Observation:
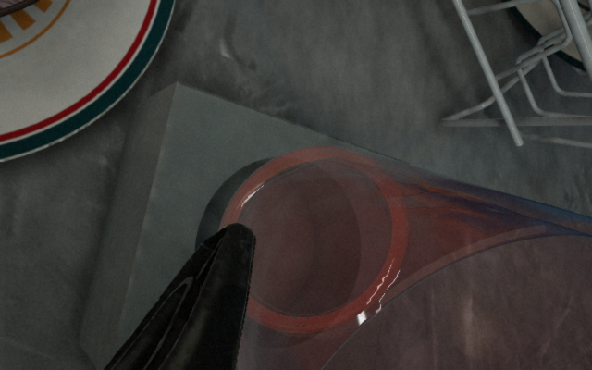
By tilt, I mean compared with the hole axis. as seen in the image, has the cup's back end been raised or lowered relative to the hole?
it's been lowered.
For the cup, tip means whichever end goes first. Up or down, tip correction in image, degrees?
Down 20°
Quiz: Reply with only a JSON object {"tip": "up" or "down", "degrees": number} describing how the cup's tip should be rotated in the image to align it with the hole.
{"tip": "down", "degrees": 20}
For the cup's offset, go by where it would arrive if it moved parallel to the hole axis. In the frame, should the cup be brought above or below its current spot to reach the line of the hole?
Below
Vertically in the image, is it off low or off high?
High
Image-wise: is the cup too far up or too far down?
Too far up
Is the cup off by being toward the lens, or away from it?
Toward the lens, 9.2 mm.
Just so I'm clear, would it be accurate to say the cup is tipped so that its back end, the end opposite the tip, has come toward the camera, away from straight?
Yes
